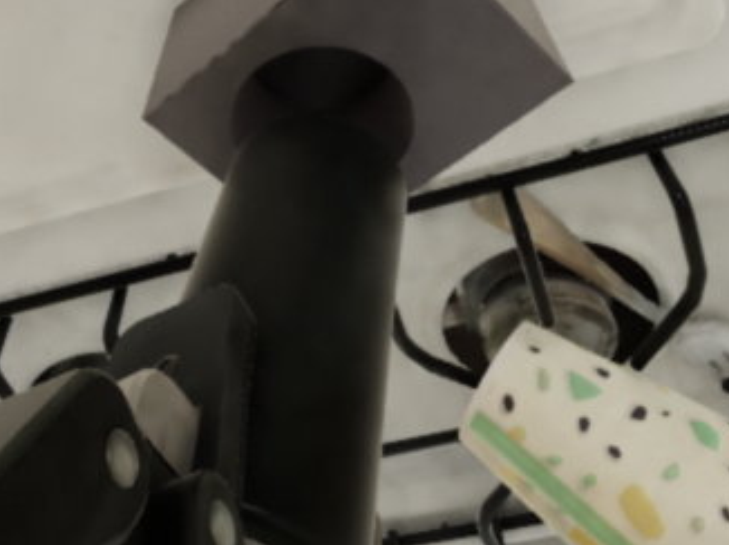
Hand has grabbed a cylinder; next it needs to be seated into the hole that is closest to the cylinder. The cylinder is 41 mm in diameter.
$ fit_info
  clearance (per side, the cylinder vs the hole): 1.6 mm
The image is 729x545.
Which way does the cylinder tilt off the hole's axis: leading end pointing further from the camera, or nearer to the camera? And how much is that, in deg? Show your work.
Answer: Leading end at (317, 189)
50 mm back along its center line: (275, 356)
If it were straight, that would be at (319, 375)
The difference has a component of 15.2 px nearer to the camera
At about 3.86 px/mm, that's 15.2 / 3.86 = 3.9 mm
Its back end leans asin(3.9 / 50) = 4° that way, so its leading end points further from the camera
Final answer: 4 deg further

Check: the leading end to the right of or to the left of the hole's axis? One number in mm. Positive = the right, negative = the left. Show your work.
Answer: Leading end at (317, 189), hole at (321, 125)
Gap along the axis ≈ 15.0 mm
Pushed straight in, it lands at (316, 149)
Its miss has a component of 5.7 px to the left
Scale that way ≈ 4.12 px/mm
Offset = 5.7 / 4.12 = 1.4 mm
Final answer: -1.4

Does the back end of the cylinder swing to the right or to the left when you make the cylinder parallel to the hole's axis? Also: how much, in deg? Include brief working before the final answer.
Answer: Leading end at (317, 189)
50 mm back along its center line: (275, 356)
If it were straight, that would be at (319, 375)
The difference has a component of 43.7 px to the left
At about 5.66 px/mm, that's 43.7 / 5.66 = 7.7 mm
Its back end leans asin(7.7 / 50) = 9° that way, so its leading end points to the right
Final answer: 9 deg right

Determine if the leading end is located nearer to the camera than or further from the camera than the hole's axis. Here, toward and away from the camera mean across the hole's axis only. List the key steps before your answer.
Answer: Leading end at (317, 189), hole at (321, 125)
Gap along the axis ≈ 15.0 mm
Pushed straight in, it lands at (316, 149)
Its miss has a component of 23.8 px further from the camera
Scale that way ≈ 3.33 px/mm
Offset = 23.8 / 3.33 = 7.1 mm
Final answer: further

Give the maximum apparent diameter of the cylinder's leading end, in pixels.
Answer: 180

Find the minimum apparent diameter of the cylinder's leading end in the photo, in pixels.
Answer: 145

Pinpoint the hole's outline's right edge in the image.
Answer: (414, 124)

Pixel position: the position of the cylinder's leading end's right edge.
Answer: (407, 197)

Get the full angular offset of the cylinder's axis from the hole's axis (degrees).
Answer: 10
